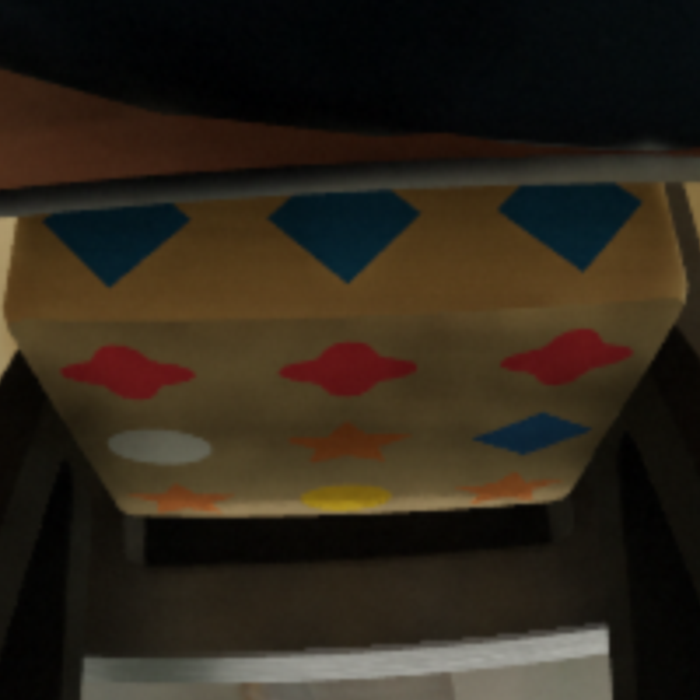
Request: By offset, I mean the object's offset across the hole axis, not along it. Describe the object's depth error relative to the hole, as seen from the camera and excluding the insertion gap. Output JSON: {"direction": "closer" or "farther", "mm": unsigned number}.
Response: {"direction": "farther", "mm": 3.1}
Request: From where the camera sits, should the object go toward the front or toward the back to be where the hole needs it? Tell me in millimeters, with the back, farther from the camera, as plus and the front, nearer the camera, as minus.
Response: -3.1 mm
